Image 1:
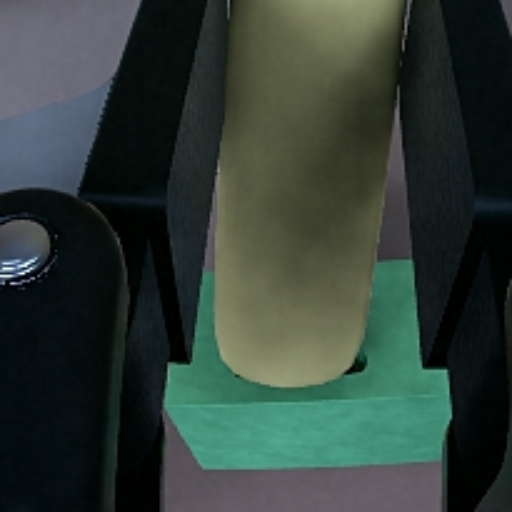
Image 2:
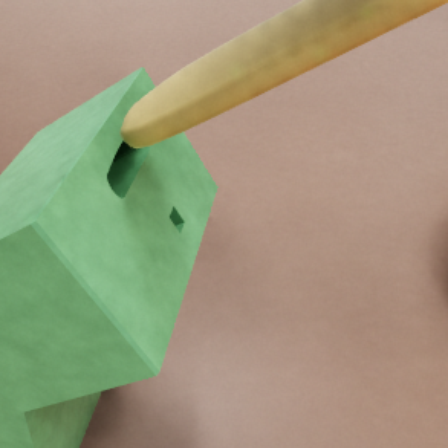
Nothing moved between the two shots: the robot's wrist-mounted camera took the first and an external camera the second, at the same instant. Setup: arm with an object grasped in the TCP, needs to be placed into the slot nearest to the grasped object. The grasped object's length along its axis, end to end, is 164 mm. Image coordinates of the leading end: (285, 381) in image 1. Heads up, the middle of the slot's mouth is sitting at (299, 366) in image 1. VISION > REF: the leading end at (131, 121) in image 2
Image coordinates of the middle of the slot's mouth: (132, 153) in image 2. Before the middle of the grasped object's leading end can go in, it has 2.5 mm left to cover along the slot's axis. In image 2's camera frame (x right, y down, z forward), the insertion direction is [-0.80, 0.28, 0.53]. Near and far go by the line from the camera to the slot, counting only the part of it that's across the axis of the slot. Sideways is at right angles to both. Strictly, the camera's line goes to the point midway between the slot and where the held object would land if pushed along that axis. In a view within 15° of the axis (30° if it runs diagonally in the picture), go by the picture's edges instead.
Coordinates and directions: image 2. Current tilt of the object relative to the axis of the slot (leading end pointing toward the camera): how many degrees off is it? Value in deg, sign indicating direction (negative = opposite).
-11
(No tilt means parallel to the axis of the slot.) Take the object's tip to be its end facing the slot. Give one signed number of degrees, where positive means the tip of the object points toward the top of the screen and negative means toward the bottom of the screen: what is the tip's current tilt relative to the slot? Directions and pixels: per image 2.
2
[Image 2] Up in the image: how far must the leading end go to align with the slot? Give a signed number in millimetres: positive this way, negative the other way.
-5.0
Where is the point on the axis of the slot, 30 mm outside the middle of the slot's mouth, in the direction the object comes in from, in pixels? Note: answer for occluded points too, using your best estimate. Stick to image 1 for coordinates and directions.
(273, 270)
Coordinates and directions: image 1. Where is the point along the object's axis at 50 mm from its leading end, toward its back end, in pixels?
(302, 200)
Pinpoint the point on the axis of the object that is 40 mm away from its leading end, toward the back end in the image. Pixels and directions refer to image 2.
(344, 8)
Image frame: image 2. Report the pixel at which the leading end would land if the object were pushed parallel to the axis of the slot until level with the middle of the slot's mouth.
(120, 127)
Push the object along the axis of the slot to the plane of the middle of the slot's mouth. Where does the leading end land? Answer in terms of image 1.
(287, 388)
